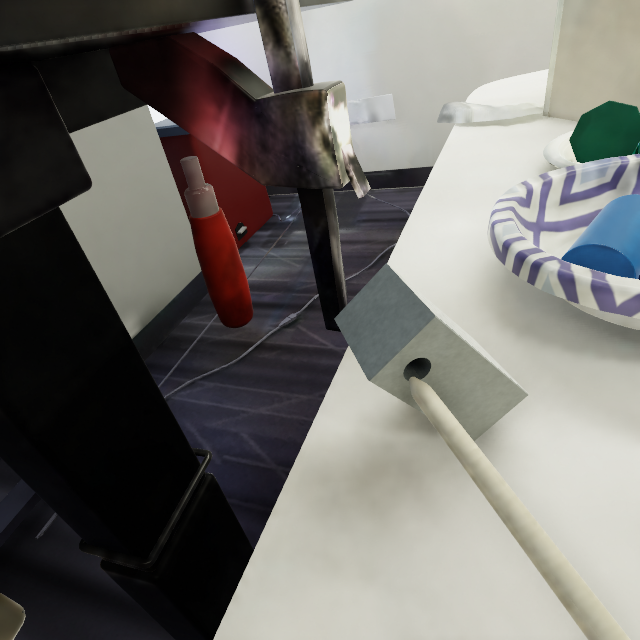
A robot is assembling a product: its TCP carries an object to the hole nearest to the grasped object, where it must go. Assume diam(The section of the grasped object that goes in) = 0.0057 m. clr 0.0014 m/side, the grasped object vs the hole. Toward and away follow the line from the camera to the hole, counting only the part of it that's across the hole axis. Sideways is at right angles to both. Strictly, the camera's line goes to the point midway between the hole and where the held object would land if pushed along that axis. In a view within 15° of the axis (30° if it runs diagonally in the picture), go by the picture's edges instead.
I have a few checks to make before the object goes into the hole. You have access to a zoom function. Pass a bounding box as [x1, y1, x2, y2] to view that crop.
[350, 320, 460, 430]
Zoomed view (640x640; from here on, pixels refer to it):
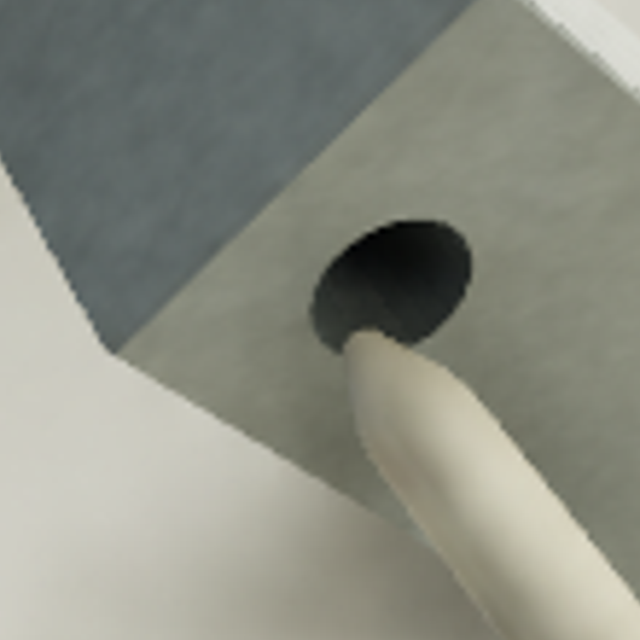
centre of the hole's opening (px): (392, 289)
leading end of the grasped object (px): (360, 344)
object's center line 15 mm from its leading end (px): (537, 579)
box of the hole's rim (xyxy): [309, 218, 473, 358]
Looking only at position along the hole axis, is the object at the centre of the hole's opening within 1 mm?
yes
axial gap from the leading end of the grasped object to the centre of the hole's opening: 0.7 mm
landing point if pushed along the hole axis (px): (354, 335)
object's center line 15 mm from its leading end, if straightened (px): (512, 566)
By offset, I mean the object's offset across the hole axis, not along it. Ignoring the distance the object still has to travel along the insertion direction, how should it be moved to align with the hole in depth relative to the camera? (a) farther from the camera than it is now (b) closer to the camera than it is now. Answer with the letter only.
b
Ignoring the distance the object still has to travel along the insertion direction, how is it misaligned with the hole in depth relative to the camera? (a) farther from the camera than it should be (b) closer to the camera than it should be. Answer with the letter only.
a
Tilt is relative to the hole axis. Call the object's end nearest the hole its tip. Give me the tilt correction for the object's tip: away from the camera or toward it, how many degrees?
Away from the camera, 7°
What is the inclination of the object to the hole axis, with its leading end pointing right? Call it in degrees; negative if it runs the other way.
-2
